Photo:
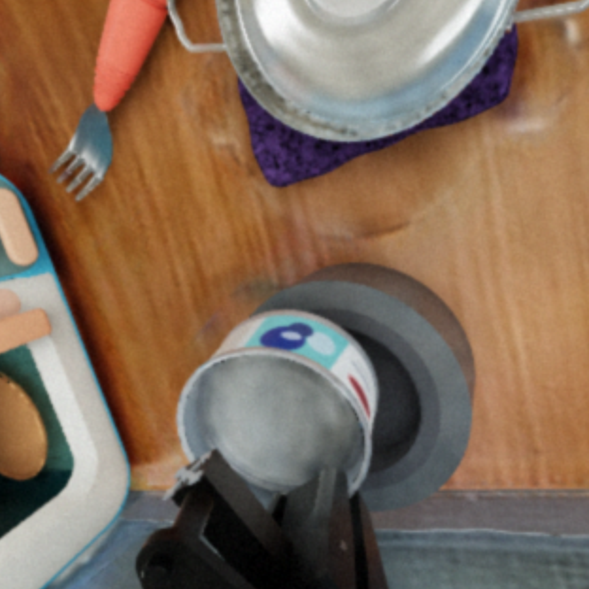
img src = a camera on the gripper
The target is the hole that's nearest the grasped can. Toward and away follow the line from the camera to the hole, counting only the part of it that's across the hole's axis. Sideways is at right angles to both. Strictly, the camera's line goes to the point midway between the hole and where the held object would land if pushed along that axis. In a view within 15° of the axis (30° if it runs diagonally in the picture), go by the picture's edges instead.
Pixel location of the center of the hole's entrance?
(338, 403)
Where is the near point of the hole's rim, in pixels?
(384, 346)
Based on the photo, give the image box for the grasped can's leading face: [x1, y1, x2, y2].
[215, 309, 378, 455]
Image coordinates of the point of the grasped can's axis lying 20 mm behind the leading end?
(280, 417)
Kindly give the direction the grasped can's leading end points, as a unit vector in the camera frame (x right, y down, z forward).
[0.19, -0.33, 0.92]
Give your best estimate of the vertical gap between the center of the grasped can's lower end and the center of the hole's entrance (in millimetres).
13.6
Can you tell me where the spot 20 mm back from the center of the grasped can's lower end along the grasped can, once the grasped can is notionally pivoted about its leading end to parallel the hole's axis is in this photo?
(271, 412)
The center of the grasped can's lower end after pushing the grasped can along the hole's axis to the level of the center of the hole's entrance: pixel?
(307, 371)
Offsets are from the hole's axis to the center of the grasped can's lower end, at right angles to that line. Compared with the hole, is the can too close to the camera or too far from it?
Too close
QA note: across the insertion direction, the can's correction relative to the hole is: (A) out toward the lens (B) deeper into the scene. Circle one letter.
B
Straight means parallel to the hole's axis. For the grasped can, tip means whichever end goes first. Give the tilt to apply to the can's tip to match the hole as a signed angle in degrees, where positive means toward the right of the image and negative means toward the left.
+10°
